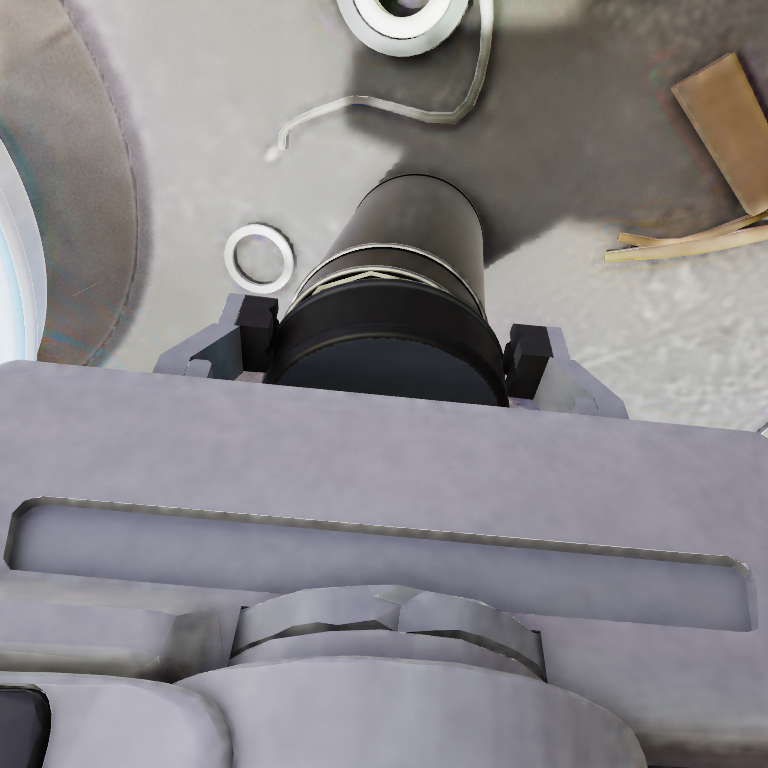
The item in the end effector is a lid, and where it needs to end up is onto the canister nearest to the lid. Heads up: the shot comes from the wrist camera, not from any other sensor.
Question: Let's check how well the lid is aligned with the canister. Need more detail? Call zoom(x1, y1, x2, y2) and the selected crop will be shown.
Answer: zoom(200, 170, 650, 620)
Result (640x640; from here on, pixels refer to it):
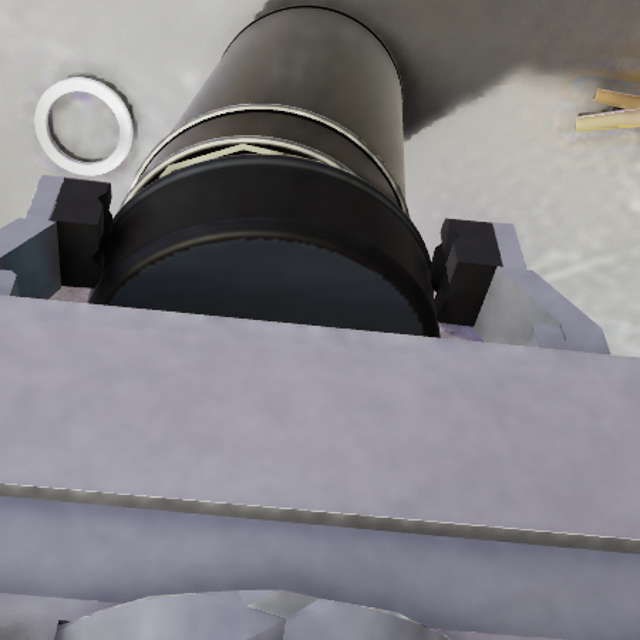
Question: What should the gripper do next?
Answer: Swing the lid's back end 9.4° left and 12.7° closer to the camera, pivoting on its leading end. Move the lid 2.7 mm left and 4.8 mm farther from the camera. Then slide it straight on.
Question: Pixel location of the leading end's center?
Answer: (262, 295)
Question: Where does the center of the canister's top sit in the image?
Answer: (254, 285)
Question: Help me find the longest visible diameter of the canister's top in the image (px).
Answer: 308
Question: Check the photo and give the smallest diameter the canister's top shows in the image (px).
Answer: 269
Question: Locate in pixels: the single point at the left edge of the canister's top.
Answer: (105, 241)
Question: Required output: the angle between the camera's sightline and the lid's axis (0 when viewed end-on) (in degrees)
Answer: 42.8
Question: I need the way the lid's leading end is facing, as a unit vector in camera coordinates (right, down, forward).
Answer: [0.02, -0.69, 0.73]
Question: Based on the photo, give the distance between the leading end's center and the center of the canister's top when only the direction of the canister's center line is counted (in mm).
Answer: 12.8
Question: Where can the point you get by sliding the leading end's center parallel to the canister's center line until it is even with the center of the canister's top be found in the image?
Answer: (268, 272)
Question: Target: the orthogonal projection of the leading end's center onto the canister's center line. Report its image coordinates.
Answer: (247, 308)
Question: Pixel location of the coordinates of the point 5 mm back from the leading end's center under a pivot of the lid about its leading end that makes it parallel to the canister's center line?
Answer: (259, 305)
